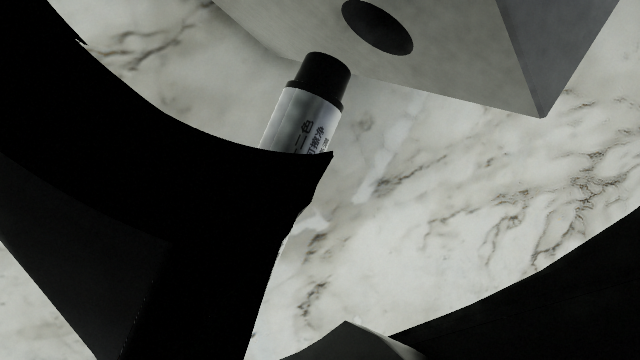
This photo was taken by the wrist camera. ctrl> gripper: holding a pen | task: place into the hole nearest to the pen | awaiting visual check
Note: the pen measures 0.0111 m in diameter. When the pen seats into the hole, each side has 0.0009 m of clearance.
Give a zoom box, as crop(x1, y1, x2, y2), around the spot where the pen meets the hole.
crop(210, 0, 460, 250)
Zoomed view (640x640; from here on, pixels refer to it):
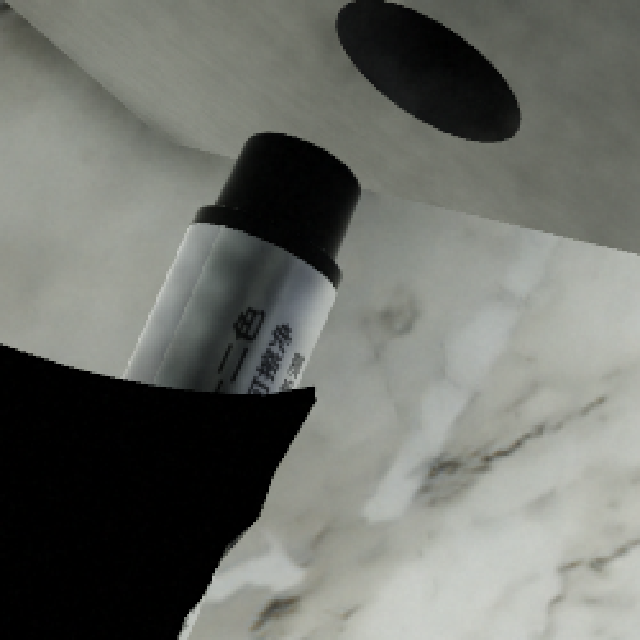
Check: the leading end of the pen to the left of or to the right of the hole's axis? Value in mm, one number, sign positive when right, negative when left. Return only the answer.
-3.7
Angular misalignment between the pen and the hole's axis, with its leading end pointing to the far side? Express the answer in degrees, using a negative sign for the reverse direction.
+5
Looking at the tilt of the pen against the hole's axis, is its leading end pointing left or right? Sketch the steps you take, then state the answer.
Leading end at [305, 164]
10 mm back along its center line: [248, 294]
If it were straight, that would be at [230, 287]
The difference has a component of 20.0 px right
At about 14.54 px/mm, that's 20.0 / 14.54 = 1.4 mm
Its tail end leans asin(1.4 / 10) = 8° that way, so its leading end points left
So: left
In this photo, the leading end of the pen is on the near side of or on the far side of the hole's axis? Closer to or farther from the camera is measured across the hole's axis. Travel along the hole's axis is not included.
far side
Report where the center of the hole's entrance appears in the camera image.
[426, 76]
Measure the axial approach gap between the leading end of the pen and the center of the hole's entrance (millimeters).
6.3
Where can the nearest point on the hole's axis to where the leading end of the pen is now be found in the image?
[371, 165]
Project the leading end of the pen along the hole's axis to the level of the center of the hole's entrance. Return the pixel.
[353, 86]
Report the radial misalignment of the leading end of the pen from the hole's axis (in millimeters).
8.9
